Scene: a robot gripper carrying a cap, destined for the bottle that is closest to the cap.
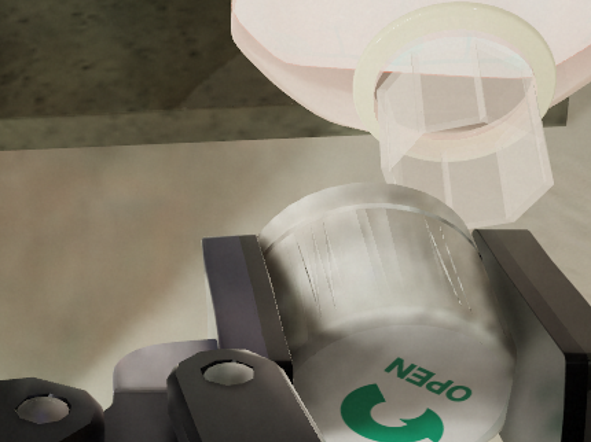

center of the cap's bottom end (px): x=356, y=270
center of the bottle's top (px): x=467, y=176
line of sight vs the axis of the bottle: 46 degrees
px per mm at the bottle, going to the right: 6.9
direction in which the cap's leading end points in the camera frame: [0.02, -0.58, 0.81]
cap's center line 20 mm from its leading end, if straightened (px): x=360, y=395
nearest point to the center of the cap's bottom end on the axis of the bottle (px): x=484, y=312
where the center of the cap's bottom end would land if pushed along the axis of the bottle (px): x=351, y=137

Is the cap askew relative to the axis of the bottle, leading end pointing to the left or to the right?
left

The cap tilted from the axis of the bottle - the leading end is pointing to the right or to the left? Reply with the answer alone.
left

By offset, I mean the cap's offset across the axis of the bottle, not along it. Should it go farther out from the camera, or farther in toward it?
Farther out from the camera, 9.8 mm.

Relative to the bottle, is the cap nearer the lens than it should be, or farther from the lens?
Nearer

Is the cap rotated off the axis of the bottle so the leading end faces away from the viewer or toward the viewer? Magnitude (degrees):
away, 6 degrees

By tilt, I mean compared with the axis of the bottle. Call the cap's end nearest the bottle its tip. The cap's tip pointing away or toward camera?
away
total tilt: 10 degrees
